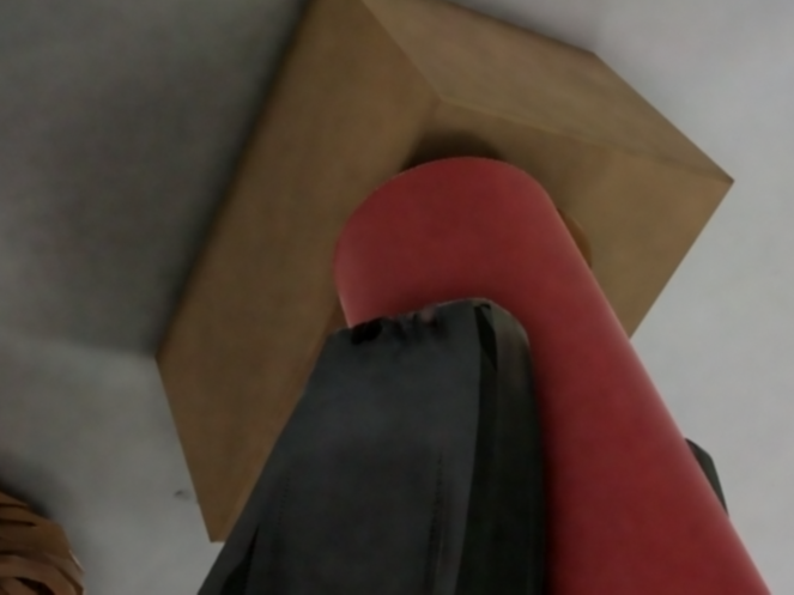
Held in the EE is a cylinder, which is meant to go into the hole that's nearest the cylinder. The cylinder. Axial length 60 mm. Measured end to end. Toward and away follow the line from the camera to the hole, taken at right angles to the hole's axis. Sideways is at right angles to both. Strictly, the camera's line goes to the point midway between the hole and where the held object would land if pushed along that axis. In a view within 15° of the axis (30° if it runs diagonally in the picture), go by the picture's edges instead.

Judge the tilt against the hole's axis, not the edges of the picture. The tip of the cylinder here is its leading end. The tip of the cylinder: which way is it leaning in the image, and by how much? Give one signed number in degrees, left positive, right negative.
-9°
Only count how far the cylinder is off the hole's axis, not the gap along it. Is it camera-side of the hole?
Yes.
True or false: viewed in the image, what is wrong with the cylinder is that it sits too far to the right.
False
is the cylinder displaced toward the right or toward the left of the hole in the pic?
toward the left
